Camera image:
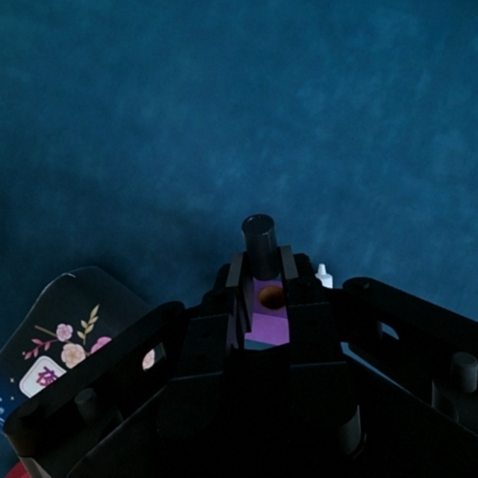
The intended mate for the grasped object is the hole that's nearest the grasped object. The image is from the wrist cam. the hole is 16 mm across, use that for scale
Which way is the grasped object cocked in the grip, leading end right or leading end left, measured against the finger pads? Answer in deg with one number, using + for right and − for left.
-1
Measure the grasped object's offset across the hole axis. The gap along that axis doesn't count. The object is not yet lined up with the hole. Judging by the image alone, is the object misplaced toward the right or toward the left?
Toward the left
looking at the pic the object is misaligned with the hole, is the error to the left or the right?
to the left
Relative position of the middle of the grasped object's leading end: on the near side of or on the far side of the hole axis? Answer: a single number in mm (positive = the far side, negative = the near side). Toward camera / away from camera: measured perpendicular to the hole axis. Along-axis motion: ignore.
2
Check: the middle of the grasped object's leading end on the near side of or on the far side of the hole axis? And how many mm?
Far side, 2 mm
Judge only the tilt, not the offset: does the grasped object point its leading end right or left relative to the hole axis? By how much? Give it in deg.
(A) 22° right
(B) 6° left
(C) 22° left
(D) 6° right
D
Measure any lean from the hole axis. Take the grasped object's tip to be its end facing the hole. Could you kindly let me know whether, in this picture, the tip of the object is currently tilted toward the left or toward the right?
The tip is tilted toward the right.
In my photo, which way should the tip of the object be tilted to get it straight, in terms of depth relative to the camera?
Toward the camera
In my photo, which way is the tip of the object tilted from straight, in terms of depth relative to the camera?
Away from the camera
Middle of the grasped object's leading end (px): x=265, y=269
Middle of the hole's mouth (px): x=273, y=297
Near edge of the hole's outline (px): x=273, y=309
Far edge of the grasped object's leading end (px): x=265, y=258
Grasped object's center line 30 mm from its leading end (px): x=258, y=226
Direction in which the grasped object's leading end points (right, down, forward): [0.17, 0.72, 0.67]
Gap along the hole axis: 19 mm
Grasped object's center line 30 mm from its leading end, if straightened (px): x=265, y=223
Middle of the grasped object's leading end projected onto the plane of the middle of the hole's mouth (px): x=266, y=294
